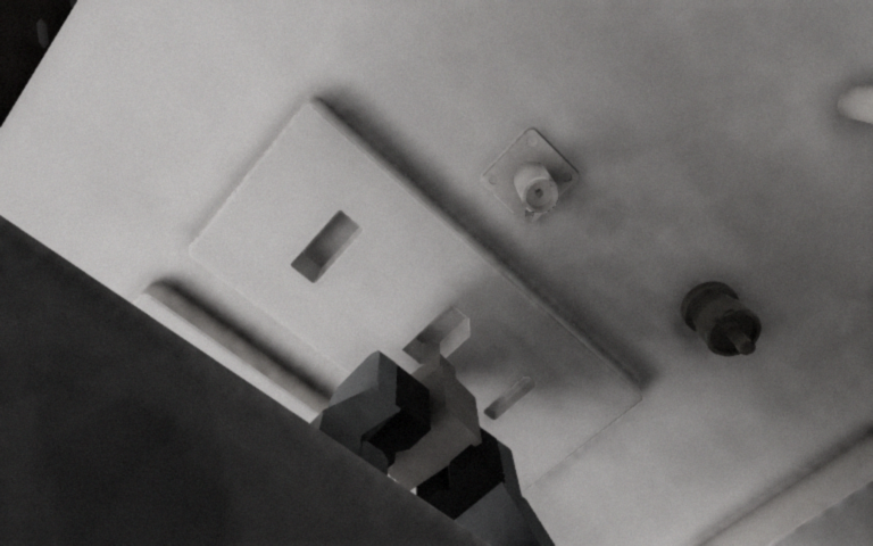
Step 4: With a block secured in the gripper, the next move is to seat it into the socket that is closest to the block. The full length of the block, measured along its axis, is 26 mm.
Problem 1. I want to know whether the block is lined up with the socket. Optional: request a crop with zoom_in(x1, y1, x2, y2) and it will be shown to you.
zoom_in(320, 250, 570, 500)
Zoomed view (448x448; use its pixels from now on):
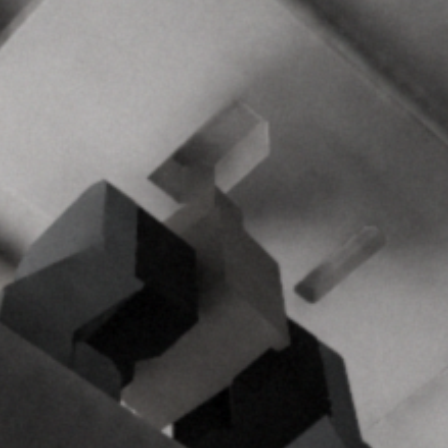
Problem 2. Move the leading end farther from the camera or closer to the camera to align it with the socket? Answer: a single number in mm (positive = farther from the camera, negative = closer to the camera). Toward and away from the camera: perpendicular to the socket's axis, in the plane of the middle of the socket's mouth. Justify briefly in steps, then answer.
Leading end at (188, 234), socket at (214, 158)
Gap along the axis ≈ 6.7 mm
Pushed straight in, it lands at (189, 208)
Its miss has a component of 50.5 px farther from the camera
Scale that way ≈ 5.82 px/mm
Offset = 50.5 / 5.82 = 8.7 mm
Answer: -8.7
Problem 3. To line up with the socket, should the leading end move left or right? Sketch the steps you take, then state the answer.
Leading end at (188, 234), socket at (214, 158)
Gap along the axis ≈ 6.7 mm
Pushed straight in, it lands at (189, 208)
Its miss has a component of 24.5 px left
Scale that way ≈ 6.82 px/mm
Offset = 24.5 / 6.82 = 3.6 mm
Answer: Right
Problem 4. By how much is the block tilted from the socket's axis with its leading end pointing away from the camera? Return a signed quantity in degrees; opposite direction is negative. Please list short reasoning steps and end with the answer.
If it were straight, the block would be seen about 35° from end-on
It's seen about 35° from end-on
Its rear end leans 35 - 35 = 0°
Answer: 0
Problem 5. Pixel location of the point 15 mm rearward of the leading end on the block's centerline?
(189, 301)
